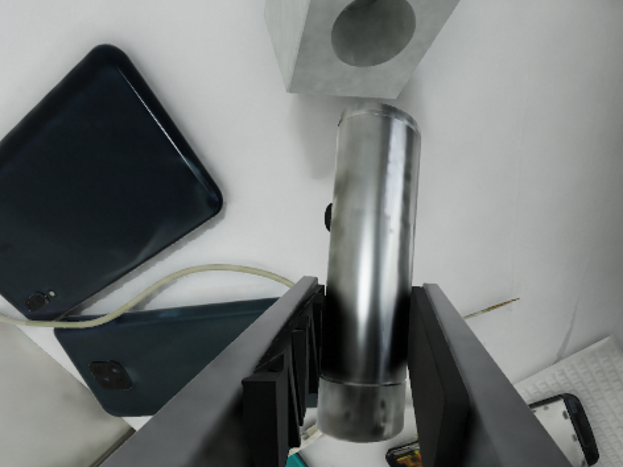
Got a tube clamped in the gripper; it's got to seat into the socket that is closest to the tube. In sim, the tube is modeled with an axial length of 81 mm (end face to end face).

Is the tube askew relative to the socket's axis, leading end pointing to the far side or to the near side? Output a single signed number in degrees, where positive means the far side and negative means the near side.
6
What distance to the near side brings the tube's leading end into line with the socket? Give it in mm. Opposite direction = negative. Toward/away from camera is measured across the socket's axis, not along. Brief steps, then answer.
Leading end at (381, 128), socket at (374, 34)
Gap along the axis ≈ 25.8 mm
Pushed straight in, it lands at (354, 36)
Its miss has a component of 6.6 px to the near side
Scale that way ≈ 3.07 px/mm
Offset = 6.6 / 3.07 = 2.1 mm
Answer: -2.1
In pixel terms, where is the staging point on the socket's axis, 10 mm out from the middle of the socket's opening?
(384, 69)
